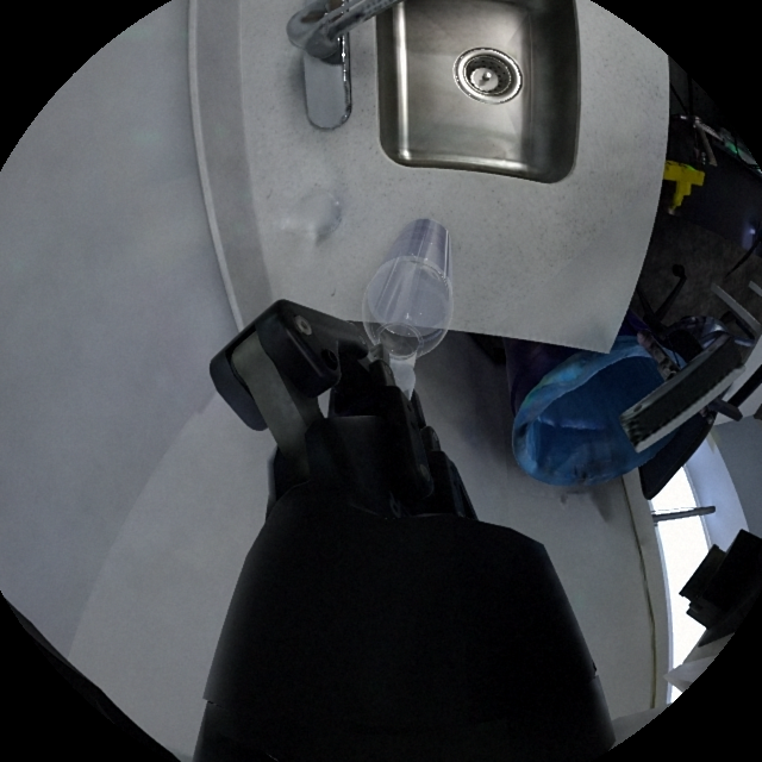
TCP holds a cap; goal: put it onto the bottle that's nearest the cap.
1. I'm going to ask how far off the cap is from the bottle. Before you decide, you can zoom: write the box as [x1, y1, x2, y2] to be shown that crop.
[330, 280, 460, 410]
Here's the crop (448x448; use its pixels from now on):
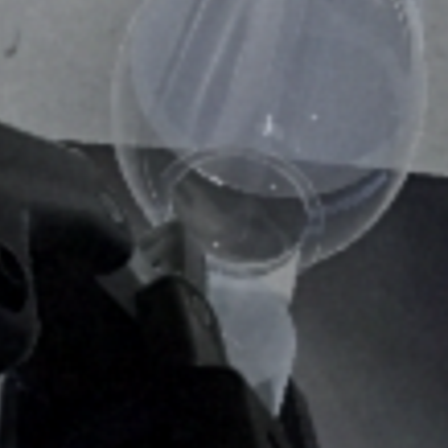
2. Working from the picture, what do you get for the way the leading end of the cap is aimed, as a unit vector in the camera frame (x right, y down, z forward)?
[0.26, -0.56, 0.79]
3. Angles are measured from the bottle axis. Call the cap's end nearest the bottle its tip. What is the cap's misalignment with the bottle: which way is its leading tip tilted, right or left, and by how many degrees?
Right, 5 degrees
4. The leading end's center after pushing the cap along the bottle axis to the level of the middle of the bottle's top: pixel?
(236, 224)
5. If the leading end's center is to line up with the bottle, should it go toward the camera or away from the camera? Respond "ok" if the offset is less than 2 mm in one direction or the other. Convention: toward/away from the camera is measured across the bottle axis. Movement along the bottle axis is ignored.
ok
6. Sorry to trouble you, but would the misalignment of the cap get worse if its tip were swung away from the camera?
Yes
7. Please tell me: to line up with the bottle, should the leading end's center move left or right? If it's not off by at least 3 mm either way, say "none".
none
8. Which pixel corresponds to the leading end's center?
(207, 334)
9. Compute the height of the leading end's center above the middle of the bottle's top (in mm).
32.2 mm
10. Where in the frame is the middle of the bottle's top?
(235, 224)
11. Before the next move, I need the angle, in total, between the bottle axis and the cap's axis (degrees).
7 deg
